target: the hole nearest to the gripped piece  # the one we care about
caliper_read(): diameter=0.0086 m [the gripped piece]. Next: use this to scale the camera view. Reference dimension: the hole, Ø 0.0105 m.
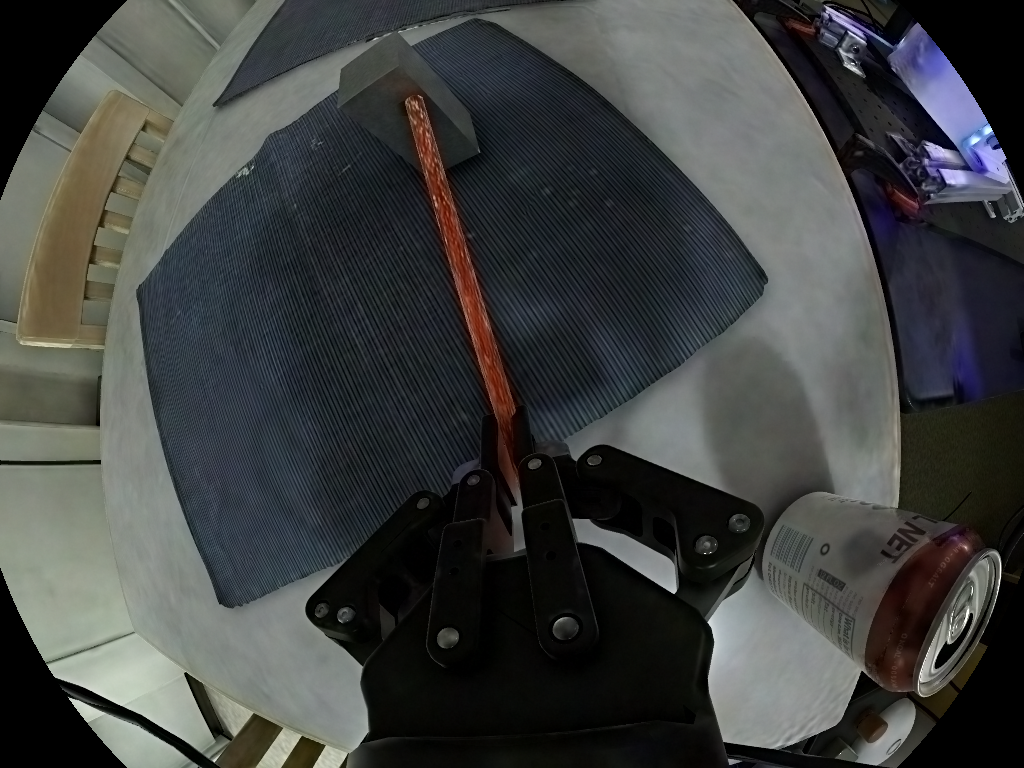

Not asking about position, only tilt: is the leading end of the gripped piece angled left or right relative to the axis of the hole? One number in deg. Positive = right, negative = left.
-6
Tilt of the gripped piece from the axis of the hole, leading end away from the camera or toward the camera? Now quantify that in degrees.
toward, 13 deg
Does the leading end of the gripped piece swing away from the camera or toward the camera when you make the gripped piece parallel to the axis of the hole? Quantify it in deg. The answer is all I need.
away, 13 deg
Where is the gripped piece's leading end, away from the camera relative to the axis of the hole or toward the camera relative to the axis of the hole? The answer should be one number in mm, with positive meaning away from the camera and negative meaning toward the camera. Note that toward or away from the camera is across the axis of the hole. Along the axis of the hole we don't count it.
-6
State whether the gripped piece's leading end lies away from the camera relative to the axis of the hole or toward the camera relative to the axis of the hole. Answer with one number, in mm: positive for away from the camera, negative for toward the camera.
-6
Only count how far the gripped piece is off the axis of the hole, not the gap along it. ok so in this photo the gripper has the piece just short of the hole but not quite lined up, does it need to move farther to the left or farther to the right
farther to the left
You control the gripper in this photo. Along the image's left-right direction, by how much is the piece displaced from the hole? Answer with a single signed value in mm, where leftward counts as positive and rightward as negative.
-4 mm
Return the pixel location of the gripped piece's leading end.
(413, 100)
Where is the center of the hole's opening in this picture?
(406, 108)
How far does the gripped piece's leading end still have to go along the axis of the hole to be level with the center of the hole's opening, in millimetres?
3 mm
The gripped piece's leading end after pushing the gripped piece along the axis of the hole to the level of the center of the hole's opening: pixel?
(413, 97)
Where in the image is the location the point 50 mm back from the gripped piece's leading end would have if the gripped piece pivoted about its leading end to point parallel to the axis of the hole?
(423, 171)
